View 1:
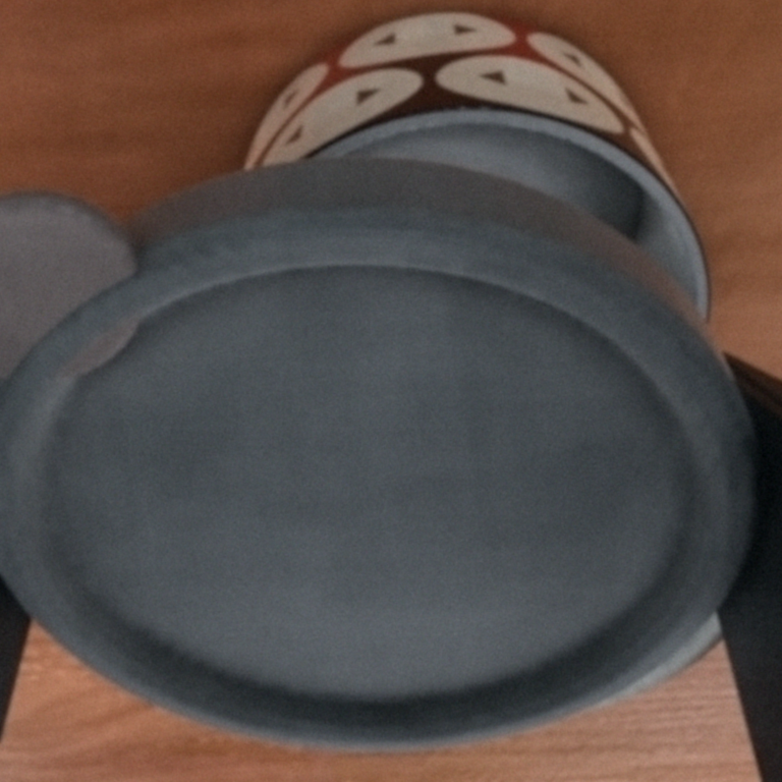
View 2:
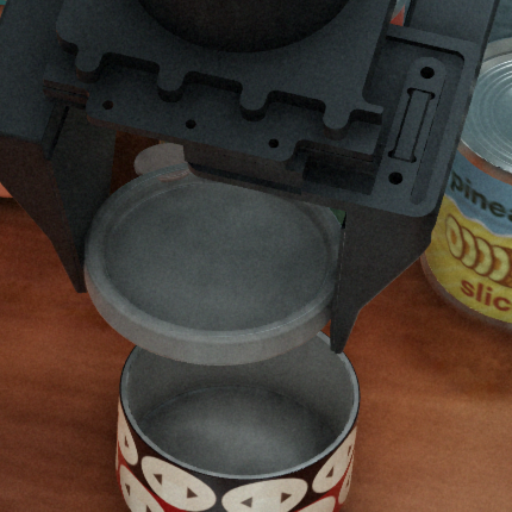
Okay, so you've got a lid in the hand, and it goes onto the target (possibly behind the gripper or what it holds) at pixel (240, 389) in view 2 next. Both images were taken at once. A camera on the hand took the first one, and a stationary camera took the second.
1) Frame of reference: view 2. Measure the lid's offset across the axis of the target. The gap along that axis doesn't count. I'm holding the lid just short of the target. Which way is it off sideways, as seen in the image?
Left.
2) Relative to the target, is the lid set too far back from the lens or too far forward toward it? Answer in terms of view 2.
Too far back from the lens, 10 mm.
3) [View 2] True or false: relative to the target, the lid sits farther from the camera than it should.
True
